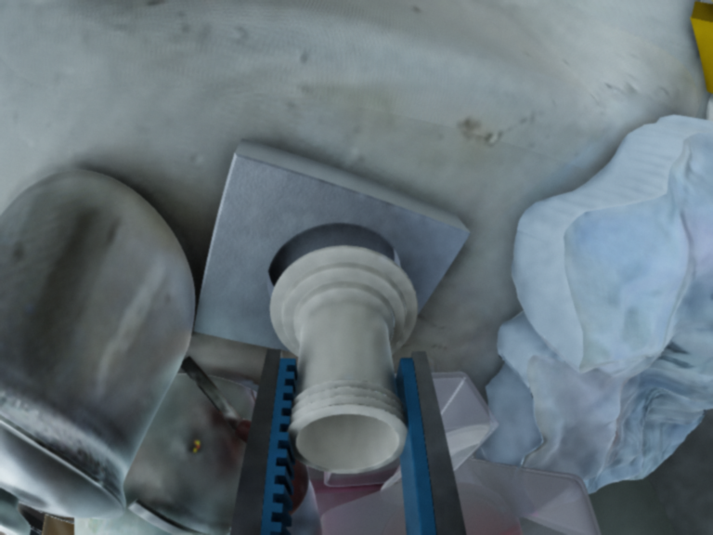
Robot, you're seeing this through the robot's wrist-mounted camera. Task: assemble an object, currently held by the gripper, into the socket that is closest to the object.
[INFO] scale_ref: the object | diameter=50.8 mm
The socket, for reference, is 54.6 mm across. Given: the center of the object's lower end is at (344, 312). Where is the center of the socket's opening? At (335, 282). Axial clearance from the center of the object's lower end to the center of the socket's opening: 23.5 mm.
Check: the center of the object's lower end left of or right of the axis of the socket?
Right

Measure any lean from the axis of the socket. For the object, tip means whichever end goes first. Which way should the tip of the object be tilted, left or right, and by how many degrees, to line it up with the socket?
Left, 6 degrees

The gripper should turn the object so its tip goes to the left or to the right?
So the tip goes to the left.

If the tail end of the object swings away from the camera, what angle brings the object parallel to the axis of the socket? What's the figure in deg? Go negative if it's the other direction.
9

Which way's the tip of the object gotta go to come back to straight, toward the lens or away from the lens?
Toward

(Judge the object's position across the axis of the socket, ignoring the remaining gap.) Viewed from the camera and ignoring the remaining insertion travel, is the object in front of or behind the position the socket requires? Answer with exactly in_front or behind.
in_front

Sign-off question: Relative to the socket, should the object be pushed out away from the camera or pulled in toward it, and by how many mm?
Out away from the camera, 5.0 mm

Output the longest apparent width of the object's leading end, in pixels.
147 px

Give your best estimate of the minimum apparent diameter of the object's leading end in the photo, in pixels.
120 px

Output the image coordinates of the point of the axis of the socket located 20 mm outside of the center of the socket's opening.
(341, 316)

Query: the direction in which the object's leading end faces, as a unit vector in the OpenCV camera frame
[-0.04, -0.46, 0.88]

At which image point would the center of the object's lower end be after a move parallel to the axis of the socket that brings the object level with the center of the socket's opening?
(336, 272)

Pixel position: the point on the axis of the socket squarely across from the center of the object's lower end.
(343, 323)

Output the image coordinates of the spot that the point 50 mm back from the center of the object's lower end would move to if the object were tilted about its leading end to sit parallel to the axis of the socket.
(371, 444)
